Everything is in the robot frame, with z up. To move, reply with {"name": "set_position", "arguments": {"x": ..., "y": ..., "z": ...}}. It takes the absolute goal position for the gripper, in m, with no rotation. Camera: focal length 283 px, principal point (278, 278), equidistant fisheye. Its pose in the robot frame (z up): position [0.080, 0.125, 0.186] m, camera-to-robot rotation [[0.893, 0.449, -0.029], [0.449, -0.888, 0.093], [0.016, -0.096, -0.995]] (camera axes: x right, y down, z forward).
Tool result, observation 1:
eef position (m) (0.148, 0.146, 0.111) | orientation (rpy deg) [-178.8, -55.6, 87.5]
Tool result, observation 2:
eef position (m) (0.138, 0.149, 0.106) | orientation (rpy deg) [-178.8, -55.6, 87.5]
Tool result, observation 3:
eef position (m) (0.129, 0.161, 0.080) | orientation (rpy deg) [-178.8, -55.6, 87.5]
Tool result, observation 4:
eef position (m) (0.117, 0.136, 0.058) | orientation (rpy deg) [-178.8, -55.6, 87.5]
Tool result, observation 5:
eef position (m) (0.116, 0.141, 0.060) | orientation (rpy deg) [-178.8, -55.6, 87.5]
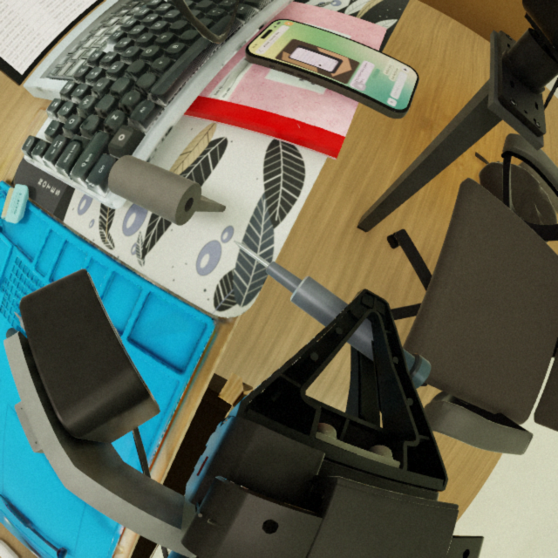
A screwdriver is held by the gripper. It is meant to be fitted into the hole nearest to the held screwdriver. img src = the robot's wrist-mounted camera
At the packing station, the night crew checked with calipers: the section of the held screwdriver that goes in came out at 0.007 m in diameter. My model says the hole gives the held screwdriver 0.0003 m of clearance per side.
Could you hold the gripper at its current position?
{"name": "set_position", "arguments": {"x": 0.116, "y": 0.141, "z": 0.060}}
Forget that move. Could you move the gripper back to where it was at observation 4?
{"name": "set_position", "arguments": {"x": 0.117, "y": 0.136, "z": 0.058}}
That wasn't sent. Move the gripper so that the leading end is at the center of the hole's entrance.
{"name": "set_position", "arguments": {"x": 0.086, "y": 0.148, "z": 0.057}}
